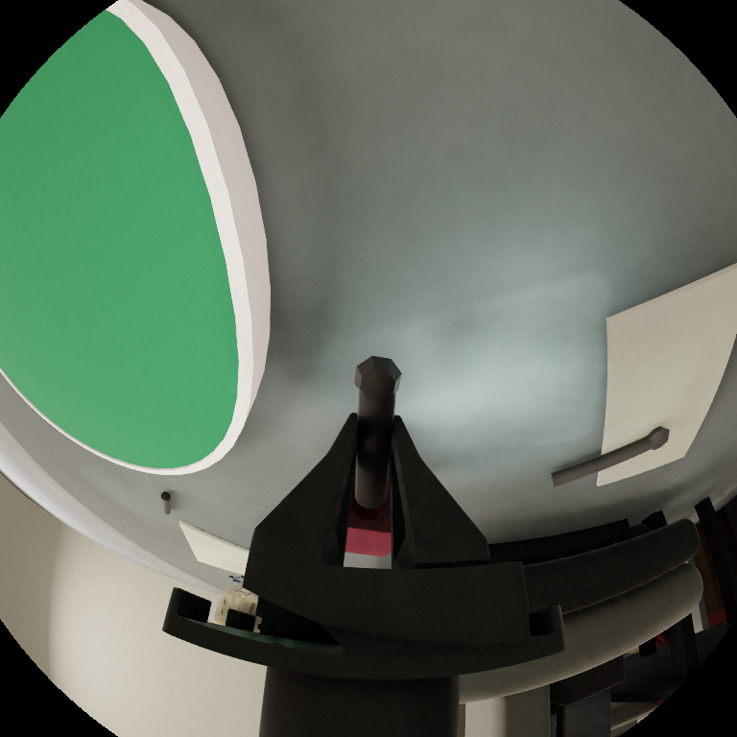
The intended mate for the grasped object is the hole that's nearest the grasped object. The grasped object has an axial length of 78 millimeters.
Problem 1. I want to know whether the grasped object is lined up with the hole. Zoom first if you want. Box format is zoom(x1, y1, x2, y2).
zoom(330, 360, 510, 540)
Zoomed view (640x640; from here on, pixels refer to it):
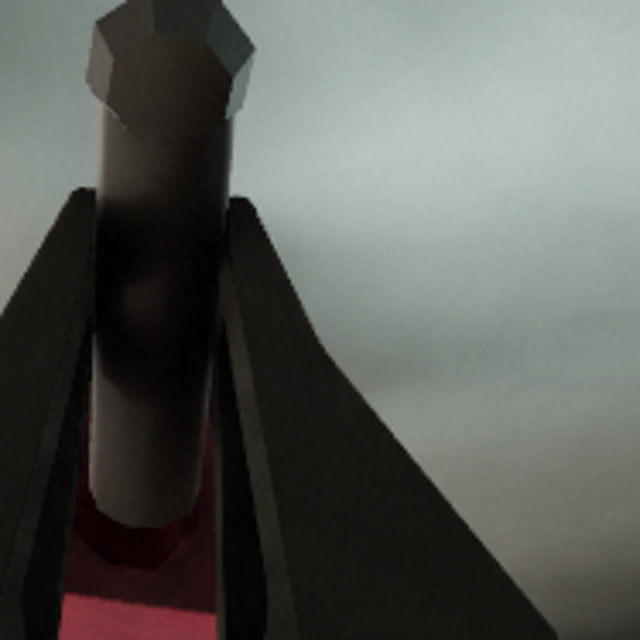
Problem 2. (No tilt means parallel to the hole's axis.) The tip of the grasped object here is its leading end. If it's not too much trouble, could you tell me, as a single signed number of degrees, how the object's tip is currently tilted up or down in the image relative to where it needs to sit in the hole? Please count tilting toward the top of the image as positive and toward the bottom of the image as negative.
-20°
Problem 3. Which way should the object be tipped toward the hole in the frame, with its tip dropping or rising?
rising
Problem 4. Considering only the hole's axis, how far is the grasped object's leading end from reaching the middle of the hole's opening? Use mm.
8 mm
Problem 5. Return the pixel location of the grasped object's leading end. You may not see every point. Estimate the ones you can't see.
(144, 489)
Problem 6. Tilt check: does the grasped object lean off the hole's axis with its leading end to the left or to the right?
right
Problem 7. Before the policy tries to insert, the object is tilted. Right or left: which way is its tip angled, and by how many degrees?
Right, 12 degrees
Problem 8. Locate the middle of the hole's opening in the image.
(134, 509)
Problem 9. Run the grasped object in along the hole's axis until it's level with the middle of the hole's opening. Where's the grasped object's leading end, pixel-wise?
(129, 511)
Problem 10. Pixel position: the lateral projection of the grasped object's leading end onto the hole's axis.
(150, 488)
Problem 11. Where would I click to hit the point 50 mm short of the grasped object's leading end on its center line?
(166, 201)
